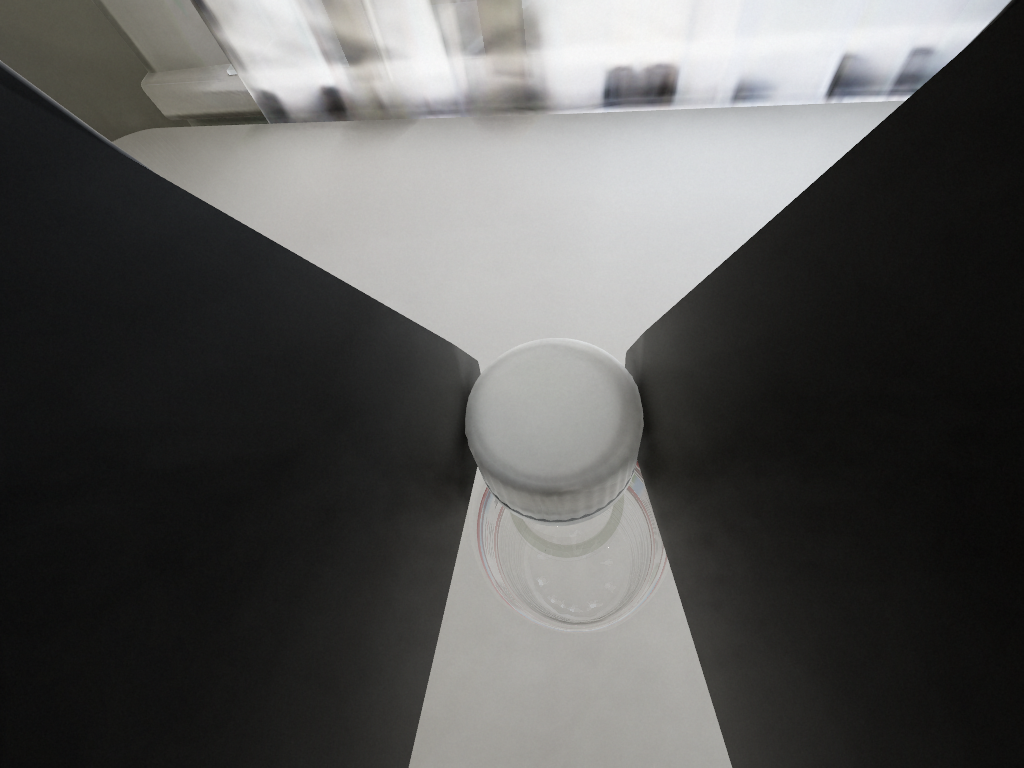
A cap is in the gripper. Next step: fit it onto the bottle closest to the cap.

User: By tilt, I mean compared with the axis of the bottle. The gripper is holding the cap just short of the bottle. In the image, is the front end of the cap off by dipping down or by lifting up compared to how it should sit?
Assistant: down
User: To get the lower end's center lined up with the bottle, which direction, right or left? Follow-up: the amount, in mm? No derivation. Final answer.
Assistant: right, 0.3 mm
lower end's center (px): x=556, y=446
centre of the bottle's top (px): x=564, y=495
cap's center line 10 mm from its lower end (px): x=553, y=420
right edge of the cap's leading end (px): x=637, y=443
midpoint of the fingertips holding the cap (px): x=546, y=378
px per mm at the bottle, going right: 3.9
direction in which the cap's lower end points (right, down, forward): [0.13, 0.54, 0.83]
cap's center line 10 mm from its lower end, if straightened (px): x=553, y=426
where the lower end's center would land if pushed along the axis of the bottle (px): x=563, y=495
